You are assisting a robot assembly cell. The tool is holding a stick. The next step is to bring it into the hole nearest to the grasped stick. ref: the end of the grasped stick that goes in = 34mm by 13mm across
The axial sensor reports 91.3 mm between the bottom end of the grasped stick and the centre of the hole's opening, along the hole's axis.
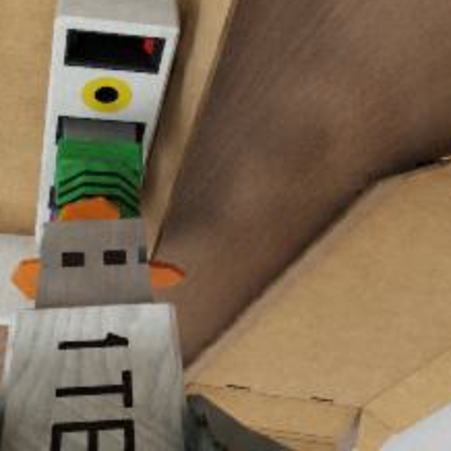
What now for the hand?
Tilt the stick's rear end 12° further from the camera, pivoting on its leading end. Twist it 8° clockwise, as seen from its rear end. Move the stick 5.8 mm to the right and 0.7 mm further from the camera. Then slide it straight in.
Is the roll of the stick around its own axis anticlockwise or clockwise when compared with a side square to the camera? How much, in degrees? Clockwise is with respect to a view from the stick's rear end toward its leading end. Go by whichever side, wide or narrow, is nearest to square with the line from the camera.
2° anticlockwise
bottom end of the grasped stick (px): x=94, y=231
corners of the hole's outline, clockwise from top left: x=71, y=32, x=161, y=41, x=154, y=70, x=67, y=62
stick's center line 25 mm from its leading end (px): x=94, y=291
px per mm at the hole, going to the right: 2.3
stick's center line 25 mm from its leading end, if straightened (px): x=92, y=301
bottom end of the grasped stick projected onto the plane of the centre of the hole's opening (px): x=100, y=50
